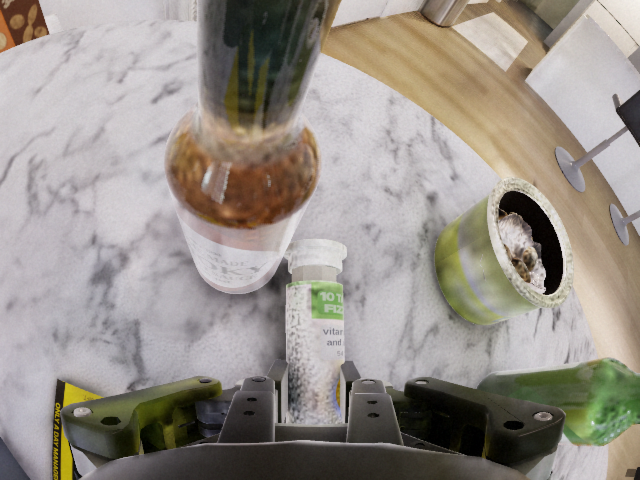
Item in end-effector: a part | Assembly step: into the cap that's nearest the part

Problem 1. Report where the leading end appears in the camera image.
(314, 270)
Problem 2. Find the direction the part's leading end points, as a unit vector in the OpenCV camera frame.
[-0.01, -0.94, 0.33]
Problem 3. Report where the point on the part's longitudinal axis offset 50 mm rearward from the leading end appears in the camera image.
(314, 368)
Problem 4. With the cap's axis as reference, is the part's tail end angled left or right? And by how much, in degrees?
0 deg
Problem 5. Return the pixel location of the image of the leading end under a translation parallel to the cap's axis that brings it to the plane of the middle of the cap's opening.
(314, 270)
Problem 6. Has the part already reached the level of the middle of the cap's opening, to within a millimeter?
yes
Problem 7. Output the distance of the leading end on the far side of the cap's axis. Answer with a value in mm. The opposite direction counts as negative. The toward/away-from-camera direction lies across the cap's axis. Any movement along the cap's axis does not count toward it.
-2.6
